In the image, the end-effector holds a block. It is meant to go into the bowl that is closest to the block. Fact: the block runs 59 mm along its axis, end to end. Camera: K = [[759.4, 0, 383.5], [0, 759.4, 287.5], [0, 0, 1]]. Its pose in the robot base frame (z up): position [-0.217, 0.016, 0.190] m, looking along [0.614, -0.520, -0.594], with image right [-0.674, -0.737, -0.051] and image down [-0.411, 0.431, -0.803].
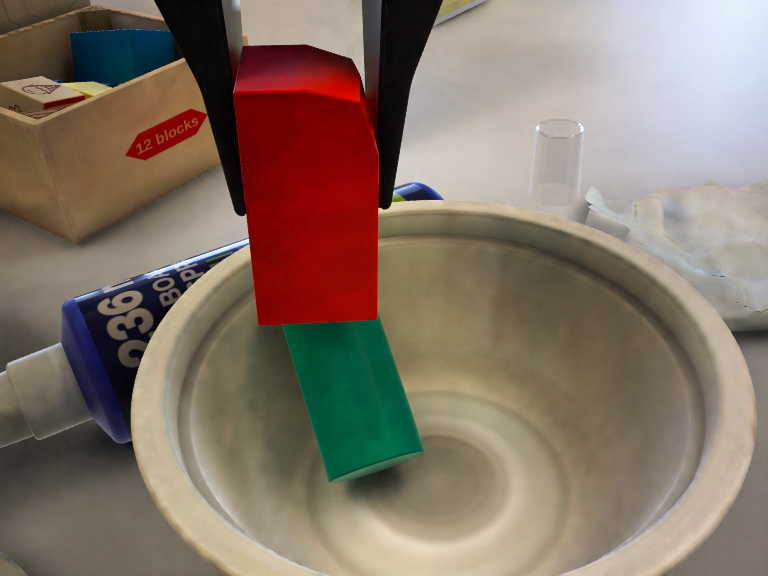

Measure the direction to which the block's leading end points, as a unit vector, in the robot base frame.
[0.03, 0.05, -1.00]
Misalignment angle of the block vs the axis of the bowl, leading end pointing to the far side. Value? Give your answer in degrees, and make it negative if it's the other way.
-1
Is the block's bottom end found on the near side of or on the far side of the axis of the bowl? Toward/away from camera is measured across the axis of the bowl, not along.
far side
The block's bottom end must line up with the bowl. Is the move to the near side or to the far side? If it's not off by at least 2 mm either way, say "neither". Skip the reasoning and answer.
near side
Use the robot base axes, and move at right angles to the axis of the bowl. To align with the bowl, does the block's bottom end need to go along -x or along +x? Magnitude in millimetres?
-x, 26 mm
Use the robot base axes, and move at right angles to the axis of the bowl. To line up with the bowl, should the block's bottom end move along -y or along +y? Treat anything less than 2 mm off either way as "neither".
-y
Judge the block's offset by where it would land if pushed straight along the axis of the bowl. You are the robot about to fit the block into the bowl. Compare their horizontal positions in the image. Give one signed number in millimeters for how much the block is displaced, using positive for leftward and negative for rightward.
+30 mm
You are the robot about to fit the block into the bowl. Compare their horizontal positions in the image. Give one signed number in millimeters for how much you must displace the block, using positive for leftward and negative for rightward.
-30 mm
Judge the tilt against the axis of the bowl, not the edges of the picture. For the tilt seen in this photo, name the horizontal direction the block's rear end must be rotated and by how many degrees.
Left, 3°
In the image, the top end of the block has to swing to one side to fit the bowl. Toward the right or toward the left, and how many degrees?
Toward the left, 3°
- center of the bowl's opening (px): [435, 349]
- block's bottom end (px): [317, 289]
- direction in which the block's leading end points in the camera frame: [-0.01, 0.81, 0.58]
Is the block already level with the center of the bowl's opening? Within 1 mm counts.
no
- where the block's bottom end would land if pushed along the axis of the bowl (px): [323, 334]
